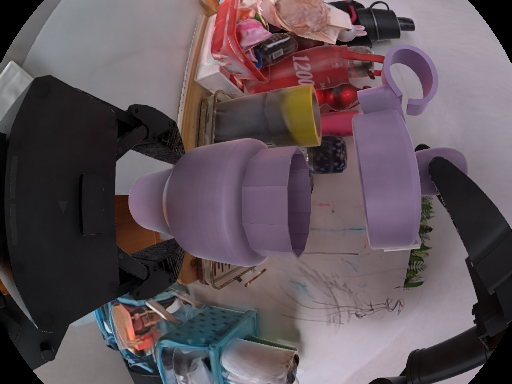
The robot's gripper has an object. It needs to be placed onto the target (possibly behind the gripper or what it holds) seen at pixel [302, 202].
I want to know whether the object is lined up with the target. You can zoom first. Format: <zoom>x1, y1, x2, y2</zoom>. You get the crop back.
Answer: <zoom>180, 50, 460, 330</zoom>
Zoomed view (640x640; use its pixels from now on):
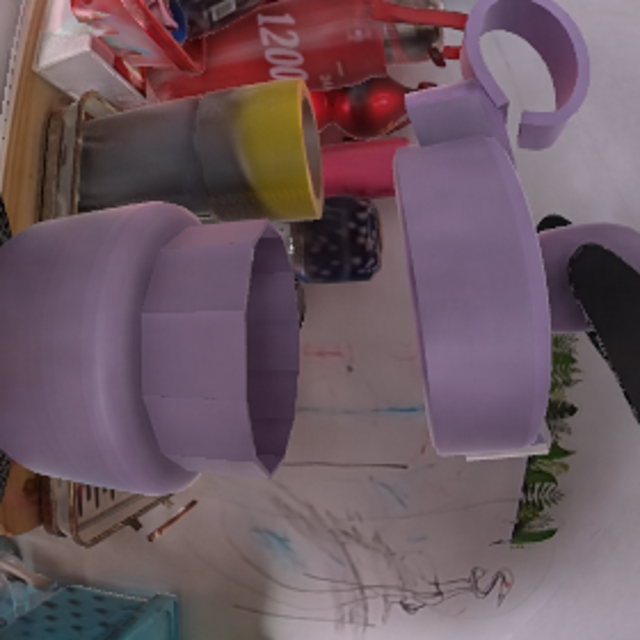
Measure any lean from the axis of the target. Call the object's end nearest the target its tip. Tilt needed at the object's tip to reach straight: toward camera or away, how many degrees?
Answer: Toward, 11°
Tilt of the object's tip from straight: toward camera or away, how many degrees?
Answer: Away, 11°
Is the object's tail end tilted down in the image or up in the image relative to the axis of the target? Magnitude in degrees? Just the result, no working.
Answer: 6° up
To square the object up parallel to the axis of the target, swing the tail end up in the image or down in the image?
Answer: down
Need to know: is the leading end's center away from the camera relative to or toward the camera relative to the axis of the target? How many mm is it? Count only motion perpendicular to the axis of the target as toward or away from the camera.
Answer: Unclear from this view: somewhere between 5 mm toward and 9 mm away. A closer look or another angle would help.
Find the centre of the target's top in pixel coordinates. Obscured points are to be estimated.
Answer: [279, 349]
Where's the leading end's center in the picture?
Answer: [426, 300]
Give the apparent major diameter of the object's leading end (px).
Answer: 309
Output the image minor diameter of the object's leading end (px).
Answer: 25
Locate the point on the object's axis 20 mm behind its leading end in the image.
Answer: [497, 290]
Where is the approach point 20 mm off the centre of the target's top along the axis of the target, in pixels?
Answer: [348, 348]
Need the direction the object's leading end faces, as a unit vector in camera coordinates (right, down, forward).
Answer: [-0.79, 0.12, 0.59]
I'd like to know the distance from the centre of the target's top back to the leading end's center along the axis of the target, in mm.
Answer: 42
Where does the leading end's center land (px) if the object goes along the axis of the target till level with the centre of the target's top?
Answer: [276, 305]
